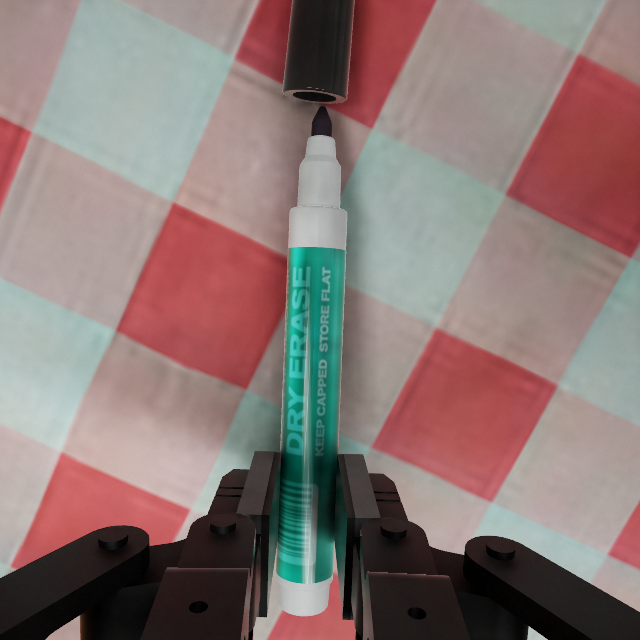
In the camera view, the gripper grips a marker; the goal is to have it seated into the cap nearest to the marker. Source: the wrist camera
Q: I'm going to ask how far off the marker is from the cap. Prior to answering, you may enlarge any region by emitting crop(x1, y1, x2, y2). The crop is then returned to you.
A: crop(270, 70, 410, 210)
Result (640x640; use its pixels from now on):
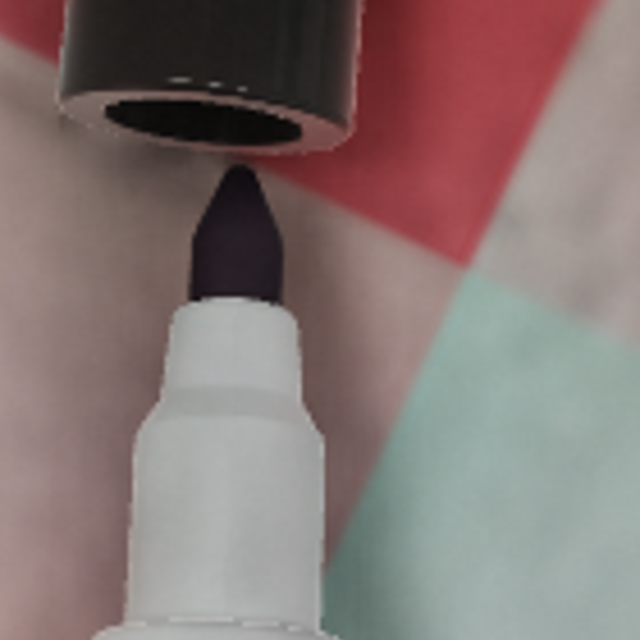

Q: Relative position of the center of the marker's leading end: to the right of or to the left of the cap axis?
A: right

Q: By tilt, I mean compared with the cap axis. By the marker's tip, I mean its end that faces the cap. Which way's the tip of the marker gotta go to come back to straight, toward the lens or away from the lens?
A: Toward

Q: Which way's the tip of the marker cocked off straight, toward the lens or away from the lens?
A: Away

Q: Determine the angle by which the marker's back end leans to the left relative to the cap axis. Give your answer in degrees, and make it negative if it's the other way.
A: -3.3

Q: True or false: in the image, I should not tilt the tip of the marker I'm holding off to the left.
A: True
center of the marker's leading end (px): (240, 168)
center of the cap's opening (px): (203, 122)
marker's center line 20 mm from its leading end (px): (226, 530)
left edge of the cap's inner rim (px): (104, 111)
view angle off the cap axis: 79.3°
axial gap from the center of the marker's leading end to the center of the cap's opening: 2 mm
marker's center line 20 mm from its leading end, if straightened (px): (204, 536)
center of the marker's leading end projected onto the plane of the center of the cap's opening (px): (244, 127)
